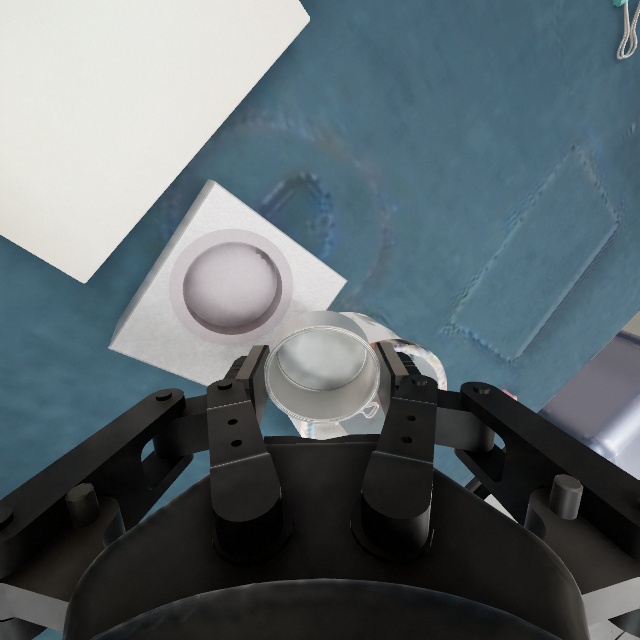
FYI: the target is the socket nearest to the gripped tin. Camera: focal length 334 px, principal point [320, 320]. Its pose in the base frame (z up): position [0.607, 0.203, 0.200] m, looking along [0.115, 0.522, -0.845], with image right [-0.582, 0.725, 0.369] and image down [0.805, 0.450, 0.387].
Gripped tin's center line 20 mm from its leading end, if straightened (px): [338, 374]
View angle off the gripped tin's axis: 31°

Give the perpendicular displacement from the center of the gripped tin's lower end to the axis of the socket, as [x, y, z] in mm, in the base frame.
[1.5, -42.1, 0.0]

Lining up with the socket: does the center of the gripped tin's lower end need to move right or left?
Left

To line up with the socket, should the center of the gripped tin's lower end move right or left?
Left
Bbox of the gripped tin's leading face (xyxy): [273, 309, 369, 391]

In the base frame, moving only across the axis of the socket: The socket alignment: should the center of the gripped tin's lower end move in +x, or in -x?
+x

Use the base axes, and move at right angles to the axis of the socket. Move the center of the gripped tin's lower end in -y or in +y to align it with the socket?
-y
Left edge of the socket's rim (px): [183, 297]

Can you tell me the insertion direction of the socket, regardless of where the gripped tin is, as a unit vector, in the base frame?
[0.00, 0.00, -1.00]
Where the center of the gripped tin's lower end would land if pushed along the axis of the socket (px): [299, 325]
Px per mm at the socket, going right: 2.0

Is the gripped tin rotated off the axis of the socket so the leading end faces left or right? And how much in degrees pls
Right, 21°

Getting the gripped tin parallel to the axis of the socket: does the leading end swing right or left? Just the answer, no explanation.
Left
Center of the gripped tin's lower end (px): [321, 353]

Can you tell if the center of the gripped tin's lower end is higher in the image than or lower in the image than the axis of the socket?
Lower

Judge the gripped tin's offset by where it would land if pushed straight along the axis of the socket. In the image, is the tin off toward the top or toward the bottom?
Bottom
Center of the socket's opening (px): [235, 290]

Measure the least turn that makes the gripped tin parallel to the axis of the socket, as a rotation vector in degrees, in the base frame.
[-16, -14, 0]
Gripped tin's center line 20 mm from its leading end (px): [322, 377]

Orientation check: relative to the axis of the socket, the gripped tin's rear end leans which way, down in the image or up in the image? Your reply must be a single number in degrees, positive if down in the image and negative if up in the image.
1

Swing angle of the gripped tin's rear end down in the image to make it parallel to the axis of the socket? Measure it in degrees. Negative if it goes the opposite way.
-1
